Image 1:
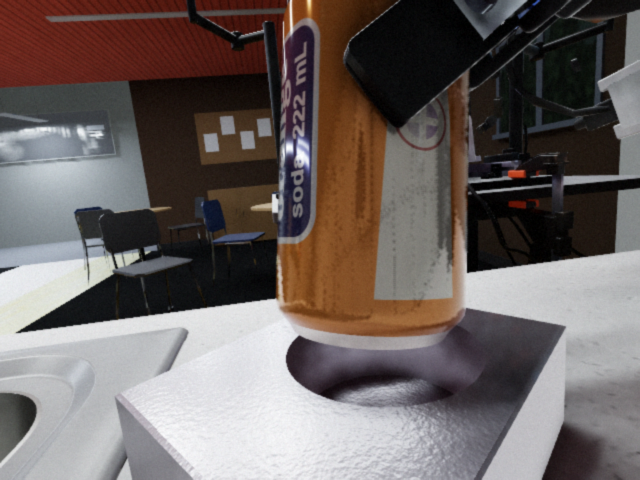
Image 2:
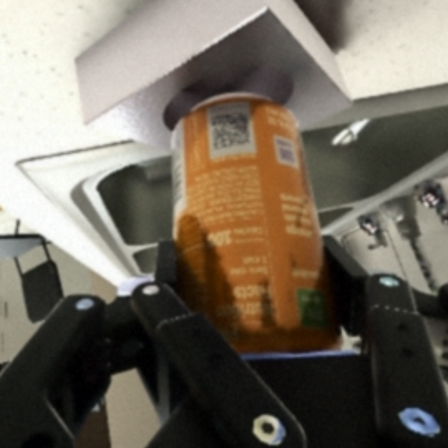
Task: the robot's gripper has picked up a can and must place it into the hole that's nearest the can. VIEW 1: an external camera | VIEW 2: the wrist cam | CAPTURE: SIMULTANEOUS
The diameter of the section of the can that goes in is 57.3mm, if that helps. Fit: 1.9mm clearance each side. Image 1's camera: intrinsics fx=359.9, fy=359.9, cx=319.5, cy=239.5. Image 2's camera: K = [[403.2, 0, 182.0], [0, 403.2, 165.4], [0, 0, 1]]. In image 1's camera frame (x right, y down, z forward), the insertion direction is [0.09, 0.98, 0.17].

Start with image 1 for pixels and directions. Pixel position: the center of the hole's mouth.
[381, 346]
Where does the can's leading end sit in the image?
[367, 330]
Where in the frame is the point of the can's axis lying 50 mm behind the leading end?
[369, 170]
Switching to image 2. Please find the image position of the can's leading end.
[232, 123]
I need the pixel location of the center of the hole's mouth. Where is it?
[228, 106]
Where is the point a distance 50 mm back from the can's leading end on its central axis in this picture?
[244, 225]
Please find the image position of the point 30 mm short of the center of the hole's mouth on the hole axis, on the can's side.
[245, 166]
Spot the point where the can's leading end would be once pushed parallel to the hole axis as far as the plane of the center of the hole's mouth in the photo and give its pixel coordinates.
[229, 111]
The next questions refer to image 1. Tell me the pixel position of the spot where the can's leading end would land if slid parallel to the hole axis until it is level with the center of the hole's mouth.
[368, 350]
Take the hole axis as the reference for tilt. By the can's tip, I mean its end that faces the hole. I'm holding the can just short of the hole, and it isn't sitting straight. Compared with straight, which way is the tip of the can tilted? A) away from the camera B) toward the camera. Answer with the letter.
B
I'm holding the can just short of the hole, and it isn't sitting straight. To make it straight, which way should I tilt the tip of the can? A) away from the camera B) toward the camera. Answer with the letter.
A
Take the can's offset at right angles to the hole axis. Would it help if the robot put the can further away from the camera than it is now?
Yes
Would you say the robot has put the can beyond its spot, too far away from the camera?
No
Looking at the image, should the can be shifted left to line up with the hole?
No
